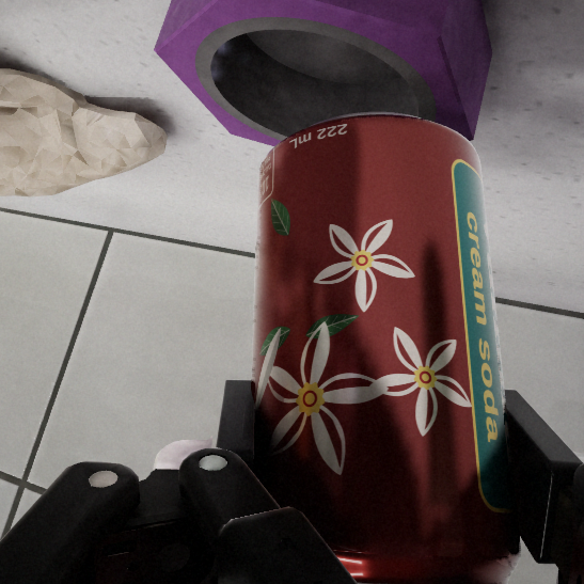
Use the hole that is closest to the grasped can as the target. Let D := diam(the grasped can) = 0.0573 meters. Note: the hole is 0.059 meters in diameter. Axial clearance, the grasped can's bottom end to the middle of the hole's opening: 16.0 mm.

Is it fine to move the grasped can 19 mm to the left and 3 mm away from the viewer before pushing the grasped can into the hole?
Not yet. Tilt the grasped can's back end 14° to the left and 7° away from the viewer, pivoting on its leading end. Then make that move, and slide it straight in.

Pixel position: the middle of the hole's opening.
[311, 96]

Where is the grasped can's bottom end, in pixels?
[365, 160]

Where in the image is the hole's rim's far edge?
[304, 141]

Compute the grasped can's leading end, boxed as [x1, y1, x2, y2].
[275, 107, 459, 200]

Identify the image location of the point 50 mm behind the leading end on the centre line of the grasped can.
[371, 342]

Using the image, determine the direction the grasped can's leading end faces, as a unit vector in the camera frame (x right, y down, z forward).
[0.04, -0.93, 0.36]

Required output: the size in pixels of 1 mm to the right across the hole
3.6

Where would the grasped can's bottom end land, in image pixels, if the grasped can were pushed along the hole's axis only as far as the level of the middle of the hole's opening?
[379, 107]

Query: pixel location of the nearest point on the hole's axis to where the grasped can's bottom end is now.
[297, 147]
